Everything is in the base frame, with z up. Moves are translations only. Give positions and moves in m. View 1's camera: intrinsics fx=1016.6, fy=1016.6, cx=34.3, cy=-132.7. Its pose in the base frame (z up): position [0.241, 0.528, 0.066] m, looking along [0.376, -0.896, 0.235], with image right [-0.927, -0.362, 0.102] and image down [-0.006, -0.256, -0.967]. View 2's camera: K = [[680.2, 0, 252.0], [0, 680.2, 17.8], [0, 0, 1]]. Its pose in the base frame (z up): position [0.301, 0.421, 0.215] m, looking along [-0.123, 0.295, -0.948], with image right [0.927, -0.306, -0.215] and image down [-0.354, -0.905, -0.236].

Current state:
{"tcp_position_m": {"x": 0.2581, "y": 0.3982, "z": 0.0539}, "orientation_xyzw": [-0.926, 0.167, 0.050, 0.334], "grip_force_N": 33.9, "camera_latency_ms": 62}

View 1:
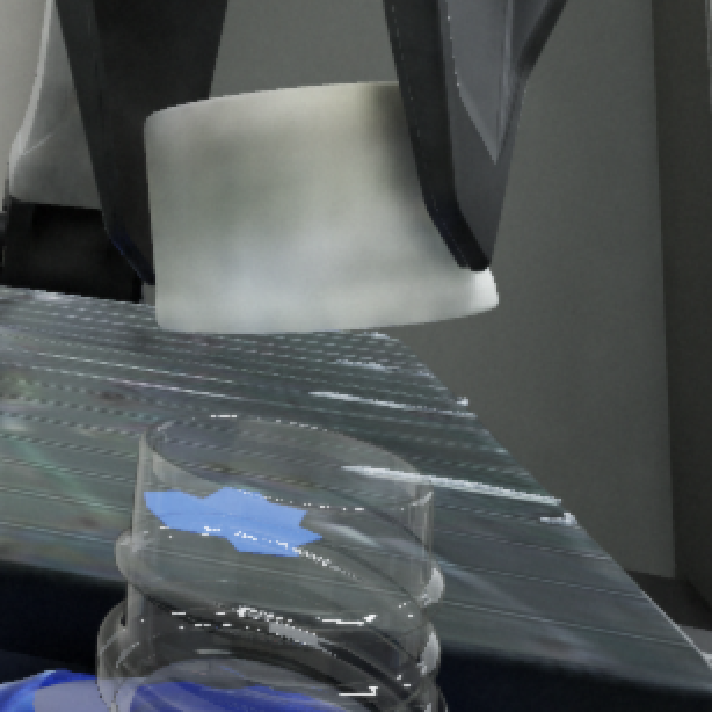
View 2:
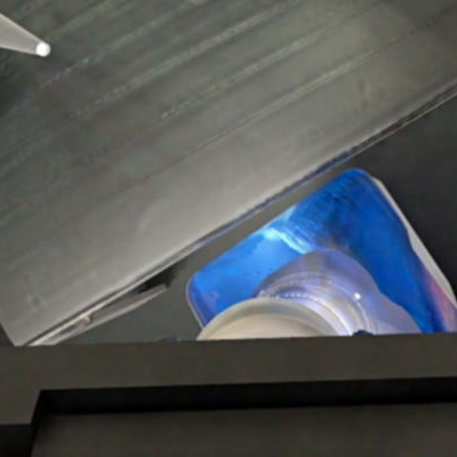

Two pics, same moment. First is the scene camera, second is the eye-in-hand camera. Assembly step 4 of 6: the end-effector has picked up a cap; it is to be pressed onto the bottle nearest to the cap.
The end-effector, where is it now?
{"x": 0.2581, "y": 0.3982, "z": 0.0539}
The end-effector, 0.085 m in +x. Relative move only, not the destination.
{"x": 0.0850, "y": 0.0000, "z": 0.0000}
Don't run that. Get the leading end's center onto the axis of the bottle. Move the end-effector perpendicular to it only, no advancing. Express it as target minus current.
{"x": 0.0038, "y": 0.0019, "z": 0.0000}
